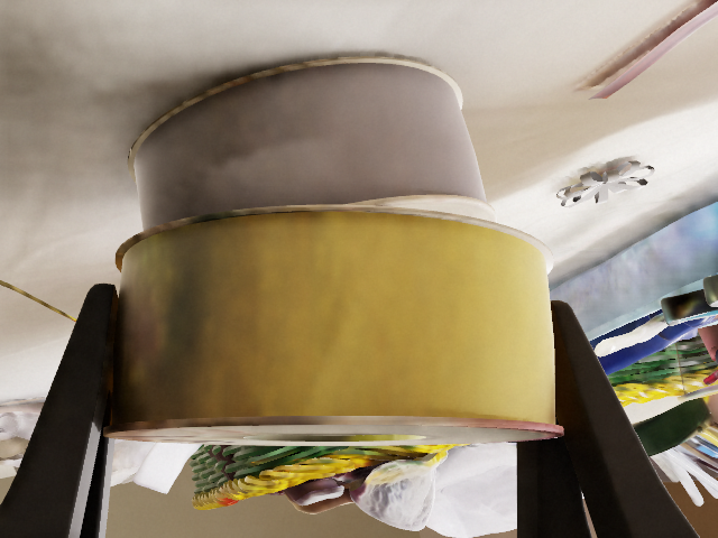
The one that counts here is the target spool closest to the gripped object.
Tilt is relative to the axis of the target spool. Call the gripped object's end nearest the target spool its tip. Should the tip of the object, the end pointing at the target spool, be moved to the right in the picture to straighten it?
No

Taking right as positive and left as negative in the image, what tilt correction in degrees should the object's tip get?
-13°

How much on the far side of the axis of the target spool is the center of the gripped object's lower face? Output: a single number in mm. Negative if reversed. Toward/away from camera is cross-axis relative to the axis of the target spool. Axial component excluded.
-30.1

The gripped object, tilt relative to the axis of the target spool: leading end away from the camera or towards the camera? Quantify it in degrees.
1° away
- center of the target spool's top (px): (327, 264)
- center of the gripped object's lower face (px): (335, 270)
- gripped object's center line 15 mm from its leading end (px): (335, 363)
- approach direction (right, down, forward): [-0.23, -0.95, 0.22]
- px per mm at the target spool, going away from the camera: 1.2
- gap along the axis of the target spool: 8.4 mm
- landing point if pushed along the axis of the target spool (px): (324, 222)
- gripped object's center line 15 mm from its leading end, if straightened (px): (357, 360)
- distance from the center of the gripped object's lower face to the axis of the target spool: 30.1 mm
